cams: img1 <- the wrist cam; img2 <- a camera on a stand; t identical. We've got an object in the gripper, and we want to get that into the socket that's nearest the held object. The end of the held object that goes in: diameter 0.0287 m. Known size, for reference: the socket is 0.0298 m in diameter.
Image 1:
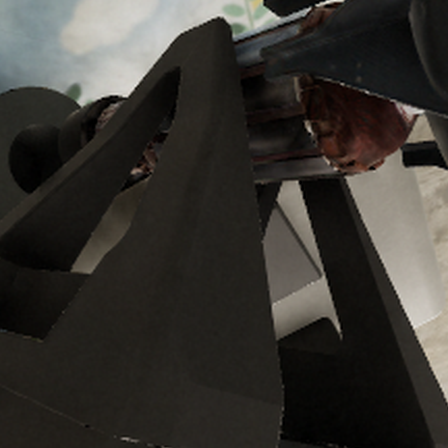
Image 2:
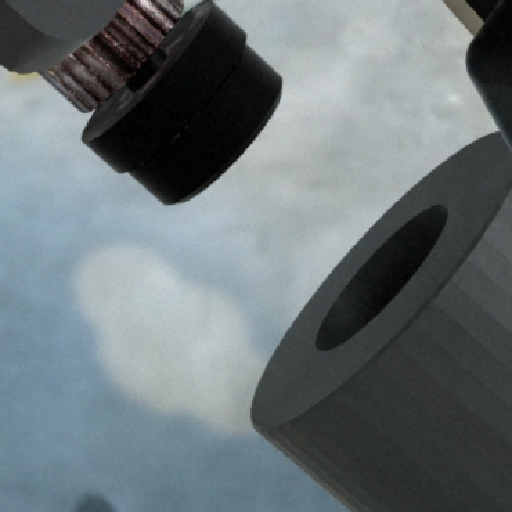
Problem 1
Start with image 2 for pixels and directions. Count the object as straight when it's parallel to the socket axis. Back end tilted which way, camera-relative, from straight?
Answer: Toward the camera.
